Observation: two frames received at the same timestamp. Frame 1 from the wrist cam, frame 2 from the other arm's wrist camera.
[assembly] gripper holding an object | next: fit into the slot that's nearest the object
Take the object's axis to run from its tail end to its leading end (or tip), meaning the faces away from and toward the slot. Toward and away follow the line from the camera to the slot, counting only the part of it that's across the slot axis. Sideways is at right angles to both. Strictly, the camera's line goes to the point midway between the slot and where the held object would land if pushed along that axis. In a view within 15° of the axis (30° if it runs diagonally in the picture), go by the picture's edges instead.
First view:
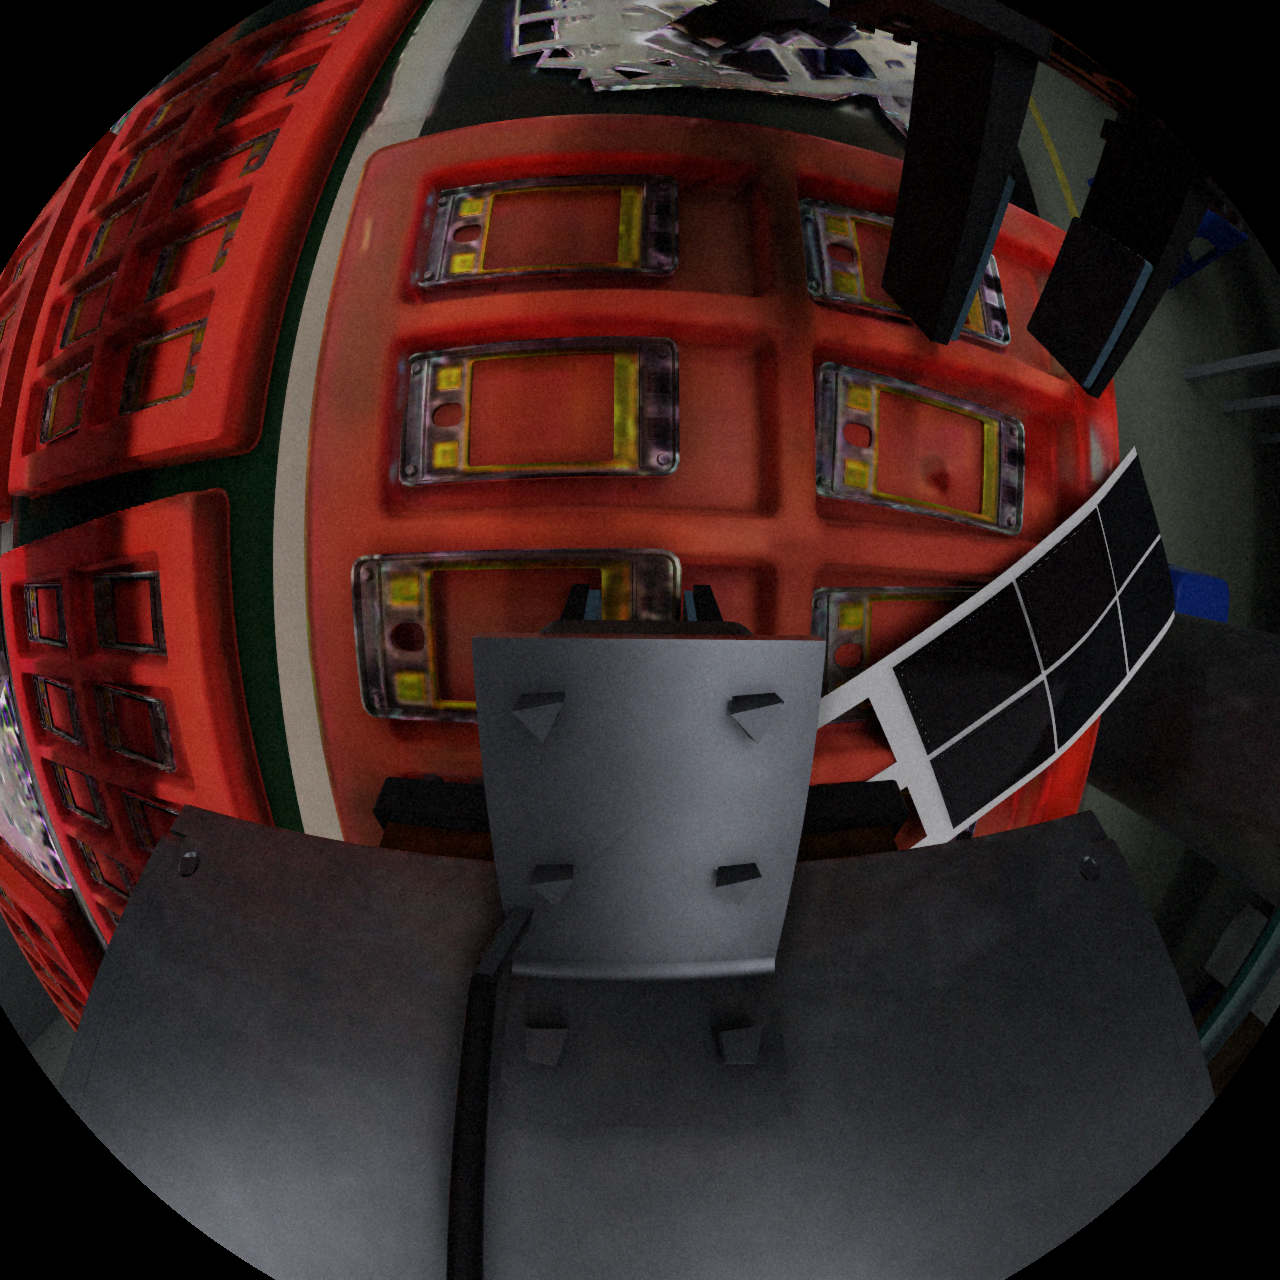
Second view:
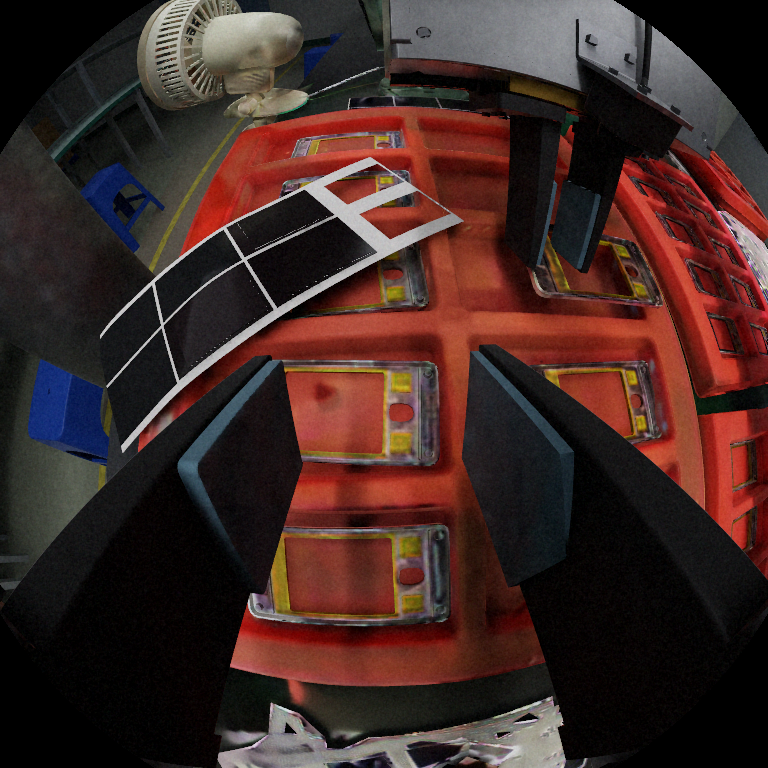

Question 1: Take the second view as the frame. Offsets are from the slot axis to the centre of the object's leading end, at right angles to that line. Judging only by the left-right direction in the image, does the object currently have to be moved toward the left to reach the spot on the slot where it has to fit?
Yes
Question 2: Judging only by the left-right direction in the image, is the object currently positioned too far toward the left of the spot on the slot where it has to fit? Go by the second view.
No
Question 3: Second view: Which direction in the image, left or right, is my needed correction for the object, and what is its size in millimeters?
Left, 17.1 mm
